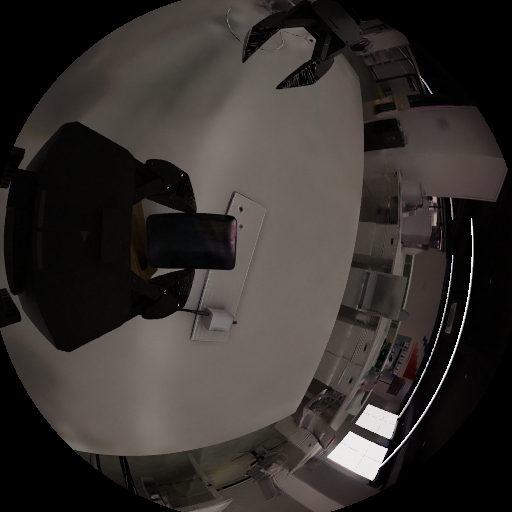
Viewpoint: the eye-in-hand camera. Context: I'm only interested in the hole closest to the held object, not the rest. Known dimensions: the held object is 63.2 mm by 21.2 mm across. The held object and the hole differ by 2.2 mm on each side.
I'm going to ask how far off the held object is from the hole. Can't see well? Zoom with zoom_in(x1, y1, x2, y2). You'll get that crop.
zoom_in(50, 120, 230, 300)
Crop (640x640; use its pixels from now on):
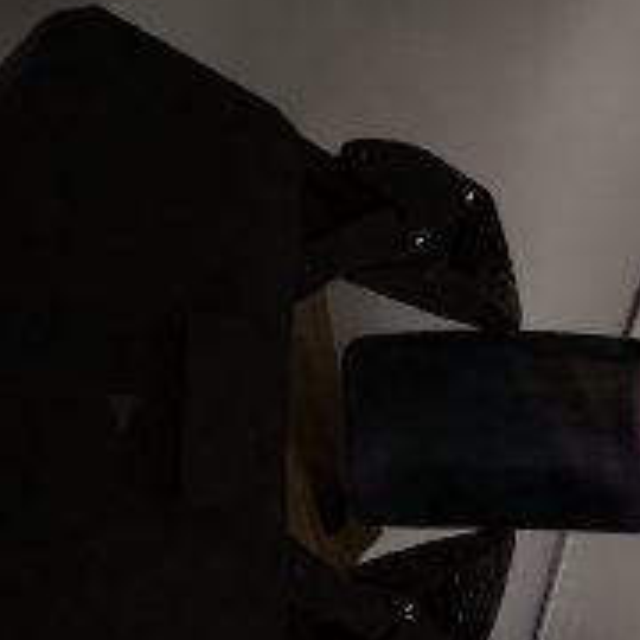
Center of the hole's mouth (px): [313, 435]
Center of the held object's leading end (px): [347, 428]
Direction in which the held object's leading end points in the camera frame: [-0.99, -0.03, -0.17]
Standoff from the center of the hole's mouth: 13 mm
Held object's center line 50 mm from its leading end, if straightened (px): [488, 392]
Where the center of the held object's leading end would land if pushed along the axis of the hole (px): [313, 437]
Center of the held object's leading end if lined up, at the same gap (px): [346, 425]
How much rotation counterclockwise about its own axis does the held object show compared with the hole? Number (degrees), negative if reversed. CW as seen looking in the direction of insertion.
0.4
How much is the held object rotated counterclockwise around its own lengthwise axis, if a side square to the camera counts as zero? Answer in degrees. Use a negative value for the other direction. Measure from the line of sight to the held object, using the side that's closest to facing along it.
10.1
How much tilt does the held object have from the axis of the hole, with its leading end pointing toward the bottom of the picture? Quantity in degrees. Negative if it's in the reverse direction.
-13.8
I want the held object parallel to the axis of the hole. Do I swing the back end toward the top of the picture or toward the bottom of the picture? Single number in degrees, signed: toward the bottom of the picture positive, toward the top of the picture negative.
-13.8
